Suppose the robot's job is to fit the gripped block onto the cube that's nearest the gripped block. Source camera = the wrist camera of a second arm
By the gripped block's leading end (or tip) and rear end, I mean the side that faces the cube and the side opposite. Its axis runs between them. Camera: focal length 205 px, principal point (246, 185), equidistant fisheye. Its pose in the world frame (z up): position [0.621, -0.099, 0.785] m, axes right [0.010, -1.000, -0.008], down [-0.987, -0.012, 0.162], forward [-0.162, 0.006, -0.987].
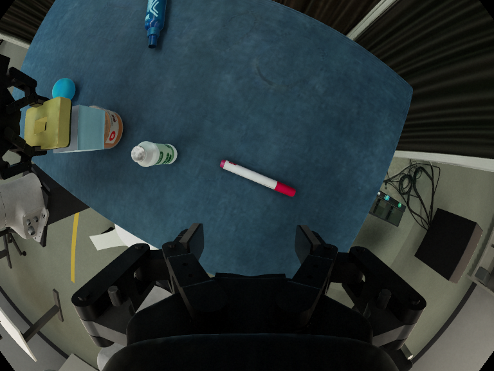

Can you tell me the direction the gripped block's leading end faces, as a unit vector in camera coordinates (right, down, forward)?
[0.01, -0.16, 0.99]
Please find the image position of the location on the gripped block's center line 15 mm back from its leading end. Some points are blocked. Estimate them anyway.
(44, 127)
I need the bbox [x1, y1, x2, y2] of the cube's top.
[53, 104, 79, 153]
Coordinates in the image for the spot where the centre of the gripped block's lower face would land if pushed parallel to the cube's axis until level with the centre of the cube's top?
(59, 128)
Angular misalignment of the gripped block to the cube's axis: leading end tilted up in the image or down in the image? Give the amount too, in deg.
0.2° down
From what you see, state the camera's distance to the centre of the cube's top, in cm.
37.3 cm
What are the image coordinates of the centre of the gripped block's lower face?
(51, 127)
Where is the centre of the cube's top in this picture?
(64, 129)
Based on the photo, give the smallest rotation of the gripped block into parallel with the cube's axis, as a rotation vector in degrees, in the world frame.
[0, 0, 0]
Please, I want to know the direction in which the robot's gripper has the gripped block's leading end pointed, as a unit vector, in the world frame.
[0.00, 0.00, -1.00]
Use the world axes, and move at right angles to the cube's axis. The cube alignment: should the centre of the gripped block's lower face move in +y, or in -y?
-y
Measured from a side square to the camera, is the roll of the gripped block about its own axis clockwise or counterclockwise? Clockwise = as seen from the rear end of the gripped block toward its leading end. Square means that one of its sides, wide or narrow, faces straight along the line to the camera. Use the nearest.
counterclockwise
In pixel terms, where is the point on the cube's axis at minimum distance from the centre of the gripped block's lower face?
(56, 129)
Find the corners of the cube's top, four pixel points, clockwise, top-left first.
(54, 112), (79, 104), (77, 150), (53, 153)
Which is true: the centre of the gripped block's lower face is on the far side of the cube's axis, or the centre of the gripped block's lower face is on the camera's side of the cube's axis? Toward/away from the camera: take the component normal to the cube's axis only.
far side
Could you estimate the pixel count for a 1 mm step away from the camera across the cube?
0.3
